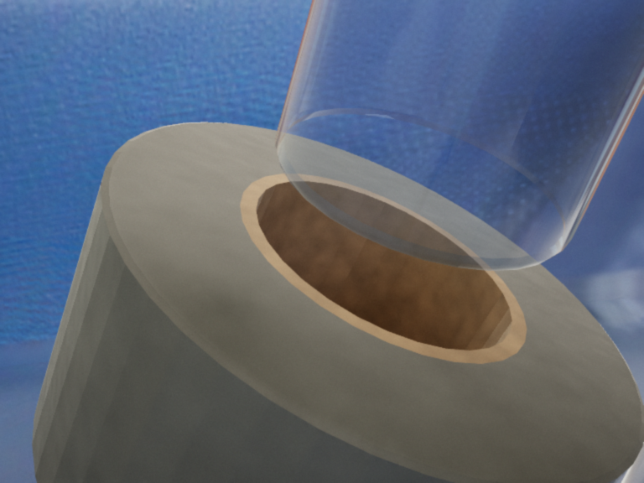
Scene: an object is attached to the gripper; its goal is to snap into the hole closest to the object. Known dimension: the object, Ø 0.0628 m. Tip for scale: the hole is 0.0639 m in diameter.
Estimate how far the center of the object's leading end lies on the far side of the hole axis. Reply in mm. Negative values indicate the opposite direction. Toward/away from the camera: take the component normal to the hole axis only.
-6.1
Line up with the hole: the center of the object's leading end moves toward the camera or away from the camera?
away
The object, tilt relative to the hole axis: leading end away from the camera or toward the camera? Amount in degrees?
9° away
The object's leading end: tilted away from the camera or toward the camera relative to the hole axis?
away
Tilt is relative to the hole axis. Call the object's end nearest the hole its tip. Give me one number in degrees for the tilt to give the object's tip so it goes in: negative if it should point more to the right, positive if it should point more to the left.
+7°
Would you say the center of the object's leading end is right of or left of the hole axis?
left
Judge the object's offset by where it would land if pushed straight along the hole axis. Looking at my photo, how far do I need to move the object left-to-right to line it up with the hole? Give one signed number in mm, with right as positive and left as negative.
+1.1 mm
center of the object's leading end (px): (421, 179)
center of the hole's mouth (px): (386, 254)
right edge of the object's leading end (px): (568, 236)
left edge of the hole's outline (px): (266, 189)
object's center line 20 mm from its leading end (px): (455, 89)
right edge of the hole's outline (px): (512, 321)
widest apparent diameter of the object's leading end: 308 px
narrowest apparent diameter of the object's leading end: 130 px
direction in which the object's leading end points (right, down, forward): [-0.24, 0.81, 0.54]
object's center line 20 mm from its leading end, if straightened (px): (469, 91)
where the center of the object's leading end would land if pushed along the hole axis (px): (377, 261)
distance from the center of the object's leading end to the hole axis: 6.2 mm
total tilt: 11°
